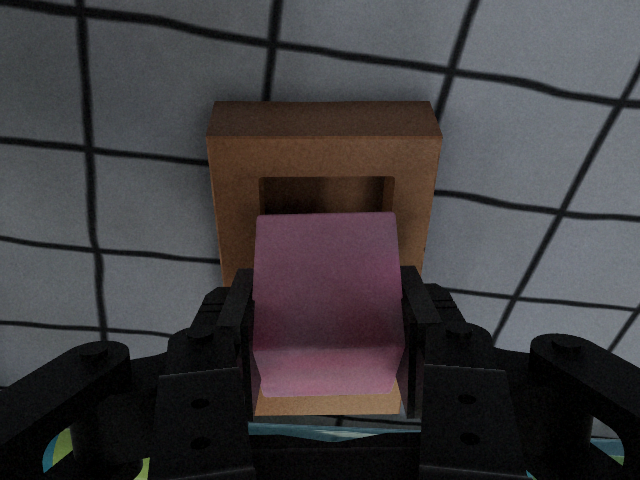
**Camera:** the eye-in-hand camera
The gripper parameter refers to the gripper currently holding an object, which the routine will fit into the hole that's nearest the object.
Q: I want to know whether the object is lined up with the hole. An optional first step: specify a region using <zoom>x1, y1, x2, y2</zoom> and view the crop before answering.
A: <zoom>160, 90, 500, 430</zoom>
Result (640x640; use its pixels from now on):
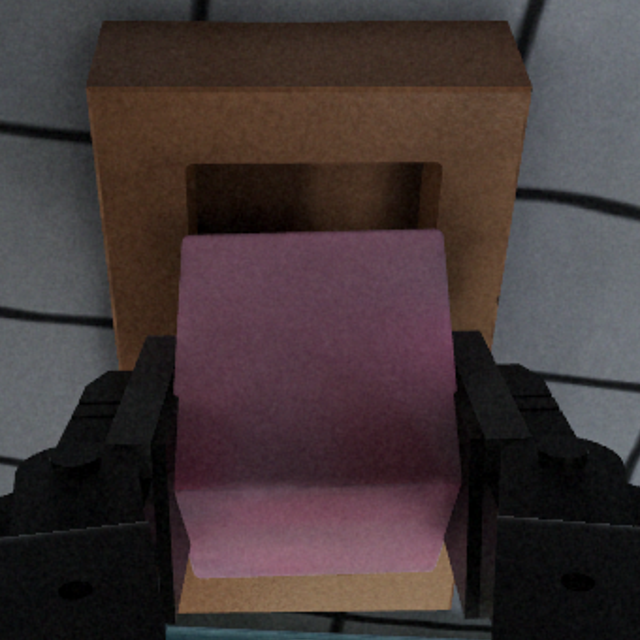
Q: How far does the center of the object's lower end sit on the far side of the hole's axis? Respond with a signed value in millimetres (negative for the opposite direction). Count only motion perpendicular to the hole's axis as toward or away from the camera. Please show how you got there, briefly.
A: Leading end at [312, 297], hole at [311, 270]
Gap along the axis ≈ 8.4 mm
Pushed straight in, it lands at [310, 261]
Its miss has a component of 9.5 px toward the camera
Scale that way ≈ 5.43 px/mm
Offset = 9.5 / 5.43 = 1.7 mm
So: -1.7
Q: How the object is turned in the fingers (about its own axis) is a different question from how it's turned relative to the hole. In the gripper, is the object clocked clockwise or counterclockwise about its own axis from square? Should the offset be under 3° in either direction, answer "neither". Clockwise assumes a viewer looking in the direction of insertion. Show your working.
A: Across its leading end, its midline runs from [193, 299] to [431, 294]
Square in the fingers, that would run from [193, 299] to [431, 294]
So it's rolled about 0°
So: neither
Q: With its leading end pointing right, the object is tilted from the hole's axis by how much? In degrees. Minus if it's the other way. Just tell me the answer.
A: 1
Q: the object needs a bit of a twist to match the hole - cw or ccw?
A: cw
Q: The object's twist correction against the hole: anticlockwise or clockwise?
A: The twist correction is clockwise.
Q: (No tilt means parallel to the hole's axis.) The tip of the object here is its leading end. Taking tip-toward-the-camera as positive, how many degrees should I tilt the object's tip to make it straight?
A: -21 degrees
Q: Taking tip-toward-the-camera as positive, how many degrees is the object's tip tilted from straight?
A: 21 degrees
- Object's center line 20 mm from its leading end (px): [316, 429]
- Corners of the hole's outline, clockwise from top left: [183, 162], [443, 162], [422, 364], [195, 365]
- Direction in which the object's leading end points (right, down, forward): [-0.02, -0.86, 0.51]
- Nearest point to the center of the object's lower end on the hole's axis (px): [312, 306]
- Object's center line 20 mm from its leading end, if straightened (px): [317, 397]
